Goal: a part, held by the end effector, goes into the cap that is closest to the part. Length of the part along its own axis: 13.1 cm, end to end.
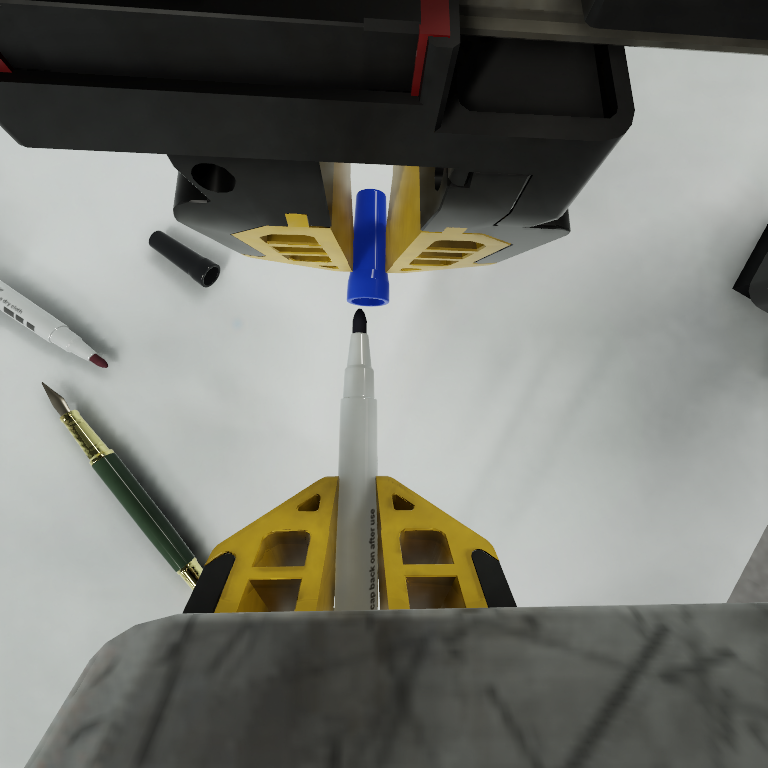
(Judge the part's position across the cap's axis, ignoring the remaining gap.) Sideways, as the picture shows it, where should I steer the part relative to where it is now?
Further right
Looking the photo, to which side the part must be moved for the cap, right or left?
Right
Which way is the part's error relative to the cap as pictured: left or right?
Left
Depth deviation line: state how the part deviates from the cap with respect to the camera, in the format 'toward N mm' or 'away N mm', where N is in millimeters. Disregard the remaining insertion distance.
toward 2.3 mm
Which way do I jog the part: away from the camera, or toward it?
away
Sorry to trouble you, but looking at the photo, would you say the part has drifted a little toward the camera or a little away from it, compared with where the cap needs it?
toward
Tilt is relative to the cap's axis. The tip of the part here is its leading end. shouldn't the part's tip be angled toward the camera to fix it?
yes
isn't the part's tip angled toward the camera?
no
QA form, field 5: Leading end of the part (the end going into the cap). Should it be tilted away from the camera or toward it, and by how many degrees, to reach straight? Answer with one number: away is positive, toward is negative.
-9°
